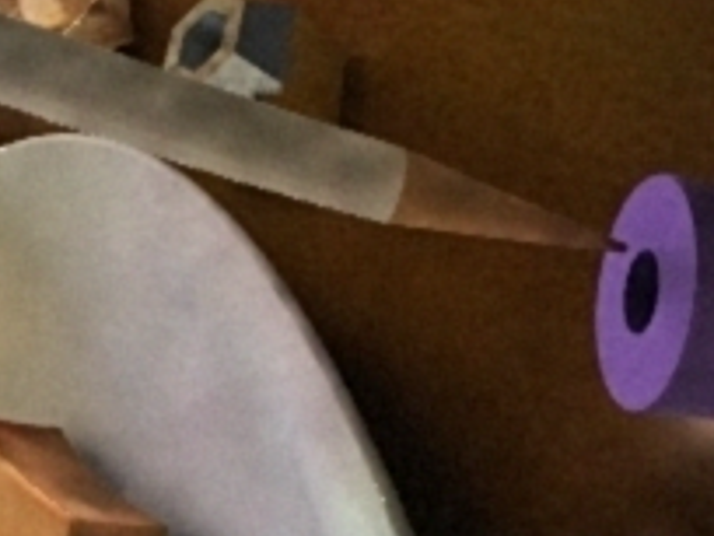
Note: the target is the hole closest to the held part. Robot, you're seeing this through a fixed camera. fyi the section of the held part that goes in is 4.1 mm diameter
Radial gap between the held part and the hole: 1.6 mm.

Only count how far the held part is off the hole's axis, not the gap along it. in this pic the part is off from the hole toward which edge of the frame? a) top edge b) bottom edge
a
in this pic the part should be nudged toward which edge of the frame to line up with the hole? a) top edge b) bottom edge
b
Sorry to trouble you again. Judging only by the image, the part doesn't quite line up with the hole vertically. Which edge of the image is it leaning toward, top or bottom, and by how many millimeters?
Top, 3.4 mm
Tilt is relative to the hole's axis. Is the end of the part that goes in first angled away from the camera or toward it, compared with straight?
away
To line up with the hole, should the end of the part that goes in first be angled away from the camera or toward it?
toward
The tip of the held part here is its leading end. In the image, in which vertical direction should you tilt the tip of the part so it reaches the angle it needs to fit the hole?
Up
